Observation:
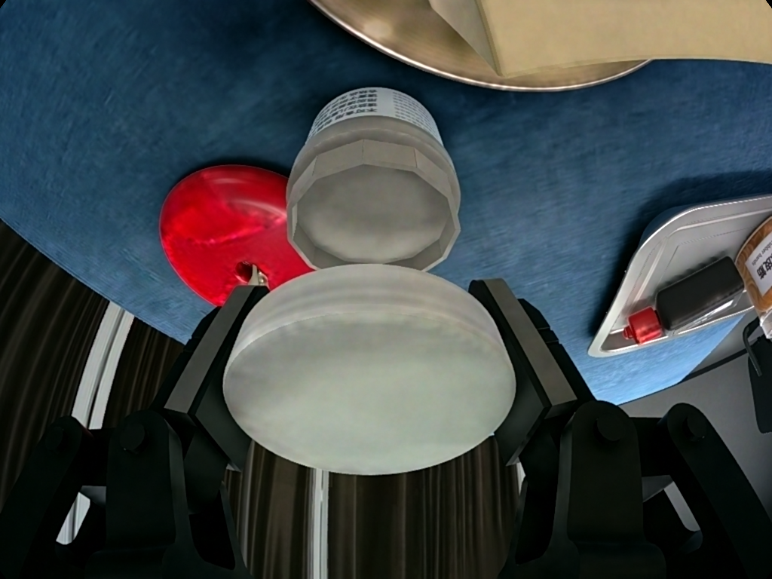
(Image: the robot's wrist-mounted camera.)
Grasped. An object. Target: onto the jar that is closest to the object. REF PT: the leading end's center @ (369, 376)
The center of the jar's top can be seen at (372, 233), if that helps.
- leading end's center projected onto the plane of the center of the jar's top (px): (371, 234)
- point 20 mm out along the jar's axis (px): (371, 297)
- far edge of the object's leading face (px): (369, 437)
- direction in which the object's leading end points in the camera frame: [-0.04, -0.60, 0.80]
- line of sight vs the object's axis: 52 deg
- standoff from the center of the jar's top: 3.84 cm
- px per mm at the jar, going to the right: 3.8

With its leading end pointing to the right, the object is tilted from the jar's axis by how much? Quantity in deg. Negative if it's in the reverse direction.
-1
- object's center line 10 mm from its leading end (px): (369, 419)
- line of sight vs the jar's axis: 45 deg

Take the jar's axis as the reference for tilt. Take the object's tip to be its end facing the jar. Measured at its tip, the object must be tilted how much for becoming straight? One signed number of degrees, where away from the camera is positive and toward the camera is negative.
-18°

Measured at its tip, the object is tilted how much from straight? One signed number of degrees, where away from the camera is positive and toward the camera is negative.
+18°
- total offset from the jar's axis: 0.03 cm
